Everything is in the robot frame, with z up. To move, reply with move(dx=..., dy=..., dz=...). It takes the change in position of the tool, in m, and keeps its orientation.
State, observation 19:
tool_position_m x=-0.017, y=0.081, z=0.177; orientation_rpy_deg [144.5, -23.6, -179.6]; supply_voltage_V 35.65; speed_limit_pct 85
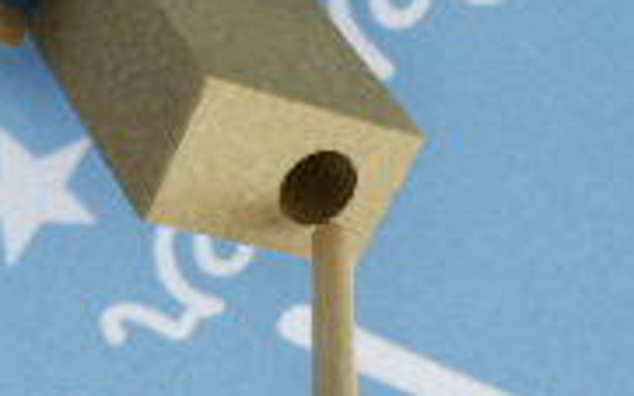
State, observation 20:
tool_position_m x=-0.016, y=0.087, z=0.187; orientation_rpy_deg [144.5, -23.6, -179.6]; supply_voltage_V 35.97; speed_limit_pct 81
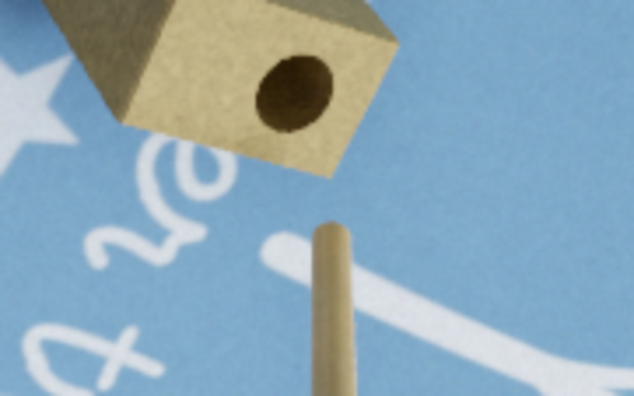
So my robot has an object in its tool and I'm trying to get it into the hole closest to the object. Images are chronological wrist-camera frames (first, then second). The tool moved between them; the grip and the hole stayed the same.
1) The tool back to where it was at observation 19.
move(dx=-0.001, dy=-0.006, dz=-0.010)
